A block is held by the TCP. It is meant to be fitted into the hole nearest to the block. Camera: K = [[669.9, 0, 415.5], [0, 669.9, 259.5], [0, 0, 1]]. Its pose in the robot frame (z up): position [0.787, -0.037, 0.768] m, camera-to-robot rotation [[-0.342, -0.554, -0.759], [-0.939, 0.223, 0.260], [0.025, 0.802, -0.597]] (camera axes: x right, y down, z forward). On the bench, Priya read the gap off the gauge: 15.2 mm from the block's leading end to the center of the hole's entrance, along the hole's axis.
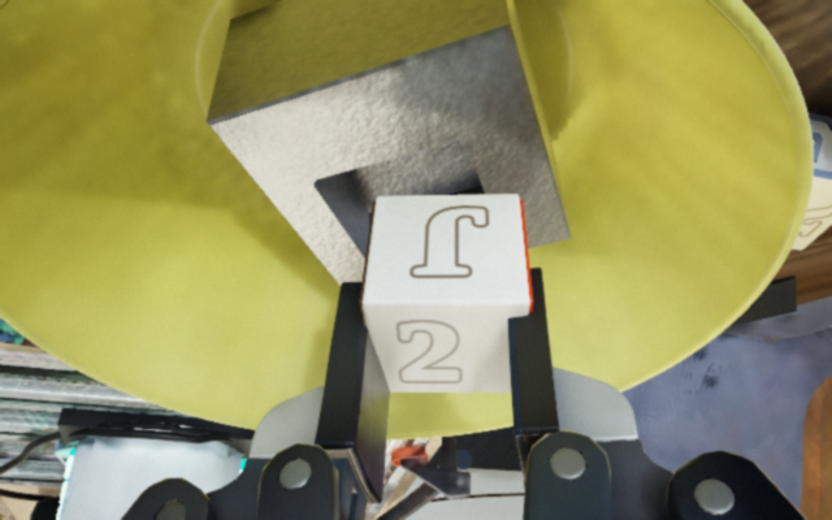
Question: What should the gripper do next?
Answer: Swing the block's tail end 3.8 deg to the right and 7.2 deg further from the camera, pivoting on its leading end. Roll it 16.5 deg anticlockwise, as seen from its tail end. Move the block 8.4 mm to the left and 5.2 mm further from the camera. Then slide it straight in.

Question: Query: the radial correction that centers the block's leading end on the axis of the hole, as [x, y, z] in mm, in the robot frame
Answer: [-2.4, 9.5, 0.0]

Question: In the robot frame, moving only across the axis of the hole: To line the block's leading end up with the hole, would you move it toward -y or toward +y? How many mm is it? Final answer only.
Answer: 9.5 mm +y

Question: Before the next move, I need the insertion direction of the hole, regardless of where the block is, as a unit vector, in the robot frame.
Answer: [0.00, 0.00, -1.00]

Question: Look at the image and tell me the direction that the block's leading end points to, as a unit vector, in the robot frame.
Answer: [-0.14, -0.03, -0.99]

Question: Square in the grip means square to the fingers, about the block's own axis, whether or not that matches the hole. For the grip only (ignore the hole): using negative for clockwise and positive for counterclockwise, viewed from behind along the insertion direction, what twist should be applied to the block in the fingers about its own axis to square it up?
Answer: 7.0°

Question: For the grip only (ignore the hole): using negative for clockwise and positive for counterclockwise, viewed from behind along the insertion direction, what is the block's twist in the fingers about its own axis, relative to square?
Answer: -7.0°

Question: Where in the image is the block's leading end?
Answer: [448, 243]

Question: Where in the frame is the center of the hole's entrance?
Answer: [411, 209]

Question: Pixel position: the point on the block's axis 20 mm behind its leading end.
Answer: [447, 312]

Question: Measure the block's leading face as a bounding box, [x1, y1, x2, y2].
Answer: [371, 192, 522, 287]

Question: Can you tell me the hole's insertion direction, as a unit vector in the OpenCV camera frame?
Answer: [-0.02, -0.80, 0.60]

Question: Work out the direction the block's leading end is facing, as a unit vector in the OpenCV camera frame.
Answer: [0.05, -0.72, 0.69]

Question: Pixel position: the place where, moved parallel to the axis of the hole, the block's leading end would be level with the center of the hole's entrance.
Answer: [444, 193]
